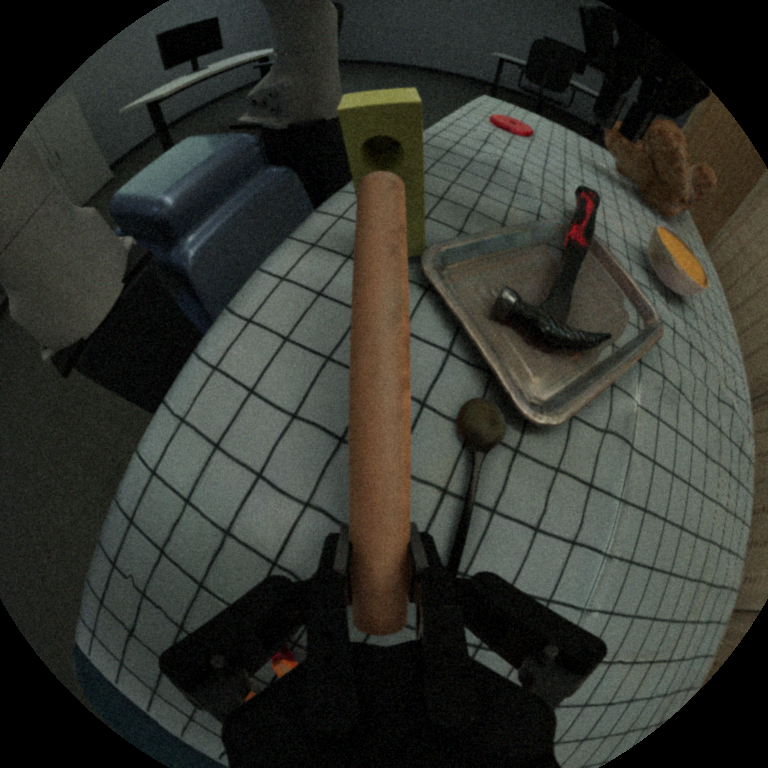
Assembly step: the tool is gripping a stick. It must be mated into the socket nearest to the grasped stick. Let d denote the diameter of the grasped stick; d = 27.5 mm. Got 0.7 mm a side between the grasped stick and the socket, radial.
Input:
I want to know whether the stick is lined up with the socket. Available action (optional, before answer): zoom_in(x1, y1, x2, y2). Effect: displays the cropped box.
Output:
zoom_in(250, 90, 530, 370)
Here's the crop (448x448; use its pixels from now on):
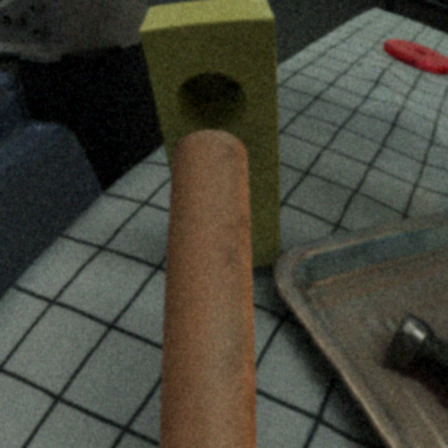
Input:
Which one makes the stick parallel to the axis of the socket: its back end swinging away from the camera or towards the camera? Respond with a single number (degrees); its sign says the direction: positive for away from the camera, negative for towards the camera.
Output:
-13
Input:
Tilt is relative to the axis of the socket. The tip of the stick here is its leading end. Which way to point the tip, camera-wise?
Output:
Away from the camera.
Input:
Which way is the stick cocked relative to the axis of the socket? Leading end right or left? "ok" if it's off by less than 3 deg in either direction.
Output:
ok
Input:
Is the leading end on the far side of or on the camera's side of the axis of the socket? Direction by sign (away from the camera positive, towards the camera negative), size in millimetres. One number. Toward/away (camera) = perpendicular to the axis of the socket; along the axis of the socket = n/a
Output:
+9.0
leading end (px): (210, 154)
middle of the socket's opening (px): (210, 102)
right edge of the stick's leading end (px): (247, 154)
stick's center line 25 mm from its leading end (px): (209, 201)
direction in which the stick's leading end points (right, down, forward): [0.00, -0.99, 0.15]
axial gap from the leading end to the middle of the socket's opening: 28.9 mm
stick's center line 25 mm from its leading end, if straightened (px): (210, 190)
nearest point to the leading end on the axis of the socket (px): (210, 134)
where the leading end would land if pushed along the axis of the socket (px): (210, 120)
